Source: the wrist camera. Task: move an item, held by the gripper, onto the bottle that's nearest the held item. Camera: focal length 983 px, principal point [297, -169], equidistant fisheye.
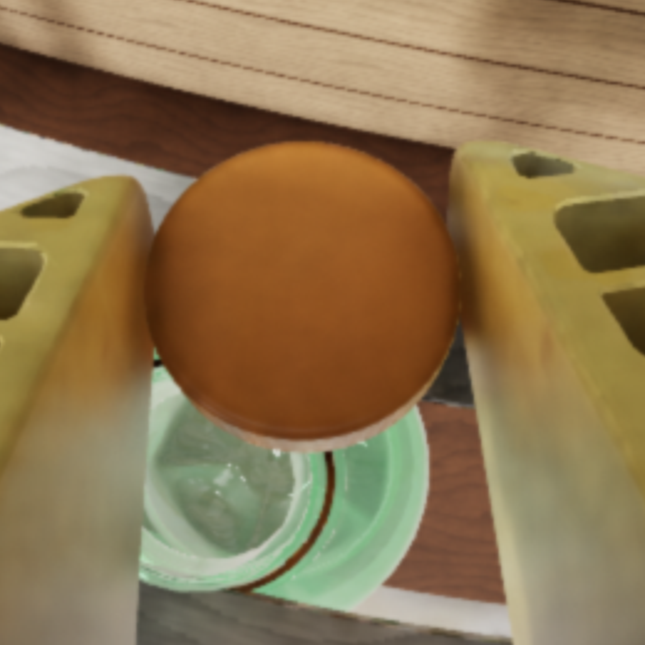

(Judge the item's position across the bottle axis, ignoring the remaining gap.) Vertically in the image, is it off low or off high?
High

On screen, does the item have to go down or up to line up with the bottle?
Down

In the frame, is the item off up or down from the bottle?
up

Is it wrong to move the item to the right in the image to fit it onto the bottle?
Yes

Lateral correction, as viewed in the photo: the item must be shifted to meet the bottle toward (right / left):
Left

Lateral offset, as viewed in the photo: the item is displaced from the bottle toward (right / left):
Right

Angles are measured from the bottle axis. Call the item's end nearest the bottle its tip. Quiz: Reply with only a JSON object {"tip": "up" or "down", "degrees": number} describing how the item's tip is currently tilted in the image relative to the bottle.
{"tip": "down", "degrees": 5}
